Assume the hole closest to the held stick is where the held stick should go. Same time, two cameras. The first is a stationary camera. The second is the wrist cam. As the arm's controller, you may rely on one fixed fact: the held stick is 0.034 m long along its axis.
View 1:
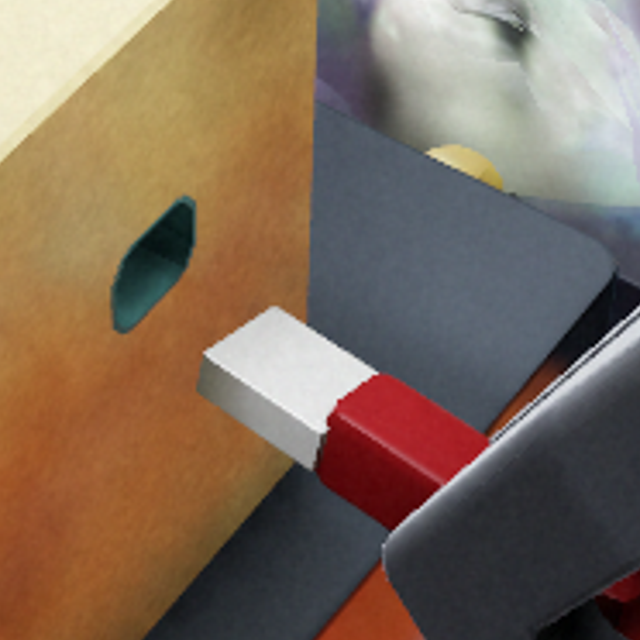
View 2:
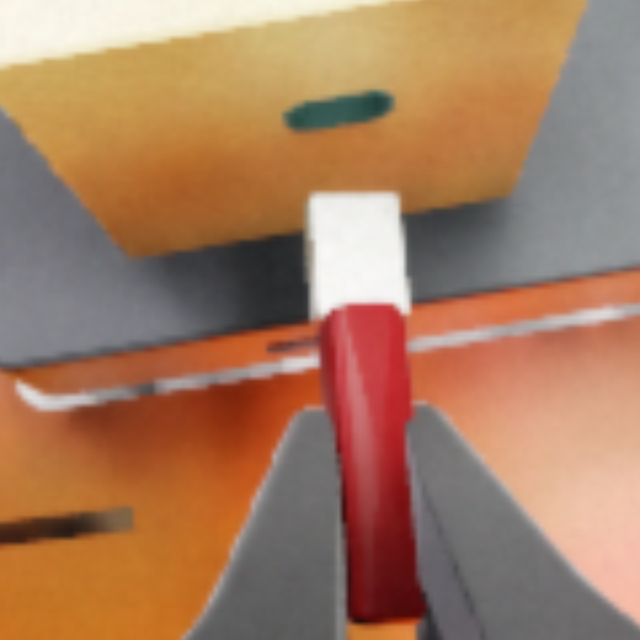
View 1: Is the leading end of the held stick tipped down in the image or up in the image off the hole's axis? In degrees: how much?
up, 5°
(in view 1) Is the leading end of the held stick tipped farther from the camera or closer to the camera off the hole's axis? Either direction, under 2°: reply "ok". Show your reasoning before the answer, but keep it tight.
If it were straight, the held stick would be seen about 69° from end-on
It's seen about 66° from end-on
Its back end leans 69 - 66 = 3° closer to the camera, so its leading end points farther from the camera
Final answer: farther
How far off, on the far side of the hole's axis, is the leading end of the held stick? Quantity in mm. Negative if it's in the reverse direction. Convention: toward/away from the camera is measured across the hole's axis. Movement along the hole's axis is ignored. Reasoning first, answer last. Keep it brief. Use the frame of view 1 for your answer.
View 1: leading end at (234, 347), hole at (154, 264)
View 2: leading end at (350, 198), hole at (339, 112)
Let g be the gap along the axis, d the offset away from view 1's camera, and s the offset downward in view 1
s ≈ 2.4 mm
In view 1 it looks 7.5 mm out along the axis: 0.92 g + 0.4 d = 7.5
In view 2 it looks -0.4 mm across the axis (right is positive): 0.54 d - 0.84 s = -0.4
Solving: g = 6.9 mm, d = 3.0 mm
Final answer: 3.0
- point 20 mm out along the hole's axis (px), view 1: (399, 396)
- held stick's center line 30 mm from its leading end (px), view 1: (591, 586)
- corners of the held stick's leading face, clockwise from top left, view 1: (201, 352), (275, 303), (266, 342), (193, 392)
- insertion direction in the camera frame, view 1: [-0.82, -0.41, 0.40]
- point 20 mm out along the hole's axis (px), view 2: (380, 340)
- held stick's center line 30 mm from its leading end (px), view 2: (380, 567)
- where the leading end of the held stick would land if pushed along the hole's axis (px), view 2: (337, 125)
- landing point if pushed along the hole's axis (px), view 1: (153, 303)
